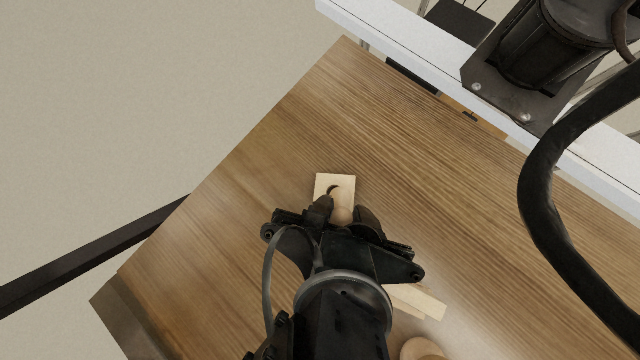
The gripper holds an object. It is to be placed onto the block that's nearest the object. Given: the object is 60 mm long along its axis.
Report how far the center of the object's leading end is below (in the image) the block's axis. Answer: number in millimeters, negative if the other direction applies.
+6.4

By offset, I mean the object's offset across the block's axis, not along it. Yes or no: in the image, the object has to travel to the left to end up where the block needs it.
Yes

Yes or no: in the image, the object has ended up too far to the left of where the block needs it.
No

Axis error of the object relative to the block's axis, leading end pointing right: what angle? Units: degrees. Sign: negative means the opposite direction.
0

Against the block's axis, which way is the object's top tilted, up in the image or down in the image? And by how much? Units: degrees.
down, 27°

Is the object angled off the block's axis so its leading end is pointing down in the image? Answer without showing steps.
no
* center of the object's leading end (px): (340, 197)
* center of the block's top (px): (333, 192)
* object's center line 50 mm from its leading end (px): (340, 218)
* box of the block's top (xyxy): [311, 172, 355, 214]
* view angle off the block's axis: 8°
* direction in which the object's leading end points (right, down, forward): [0.09, -0.27, 0.96]

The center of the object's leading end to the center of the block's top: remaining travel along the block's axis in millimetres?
Hard to tell from nearly end-on: roughly 4 to 29 mm. A side view would help.
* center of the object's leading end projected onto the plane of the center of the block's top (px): (340, 198)
